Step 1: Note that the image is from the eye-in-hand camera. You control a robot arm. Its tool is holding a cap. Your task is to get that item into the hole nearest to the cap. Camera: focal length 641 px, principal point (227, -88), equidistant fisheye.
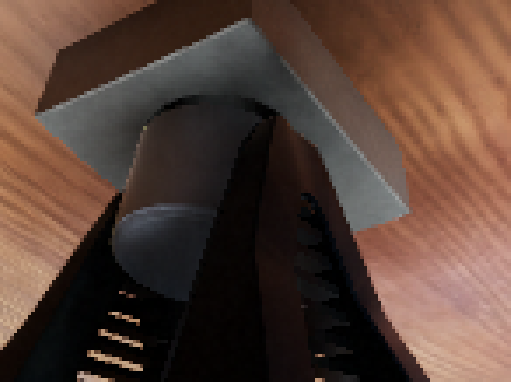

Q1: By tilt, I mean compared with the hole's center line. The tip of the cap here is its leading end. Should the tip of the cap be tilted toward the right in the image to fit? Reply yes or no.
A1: no
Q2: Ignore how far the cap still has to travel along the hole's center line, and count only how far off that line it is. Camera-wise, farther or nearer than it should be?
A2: Nearer
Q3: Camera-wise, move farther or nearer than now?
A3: Farther
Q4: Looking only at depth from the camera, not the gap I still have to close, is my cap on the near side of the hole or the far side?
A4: It's on the near side.
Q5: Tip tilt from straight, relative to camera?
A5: 3.7° away from the camera.
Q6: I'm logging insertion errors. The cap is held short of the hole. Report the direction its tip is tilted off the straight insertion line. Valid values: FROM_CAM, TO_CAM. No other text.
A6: FROM_CAM
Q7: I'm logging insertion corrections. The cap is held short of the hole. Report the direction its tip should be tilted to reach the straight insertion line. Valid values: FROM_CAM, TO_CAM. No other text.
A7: TO_CAM
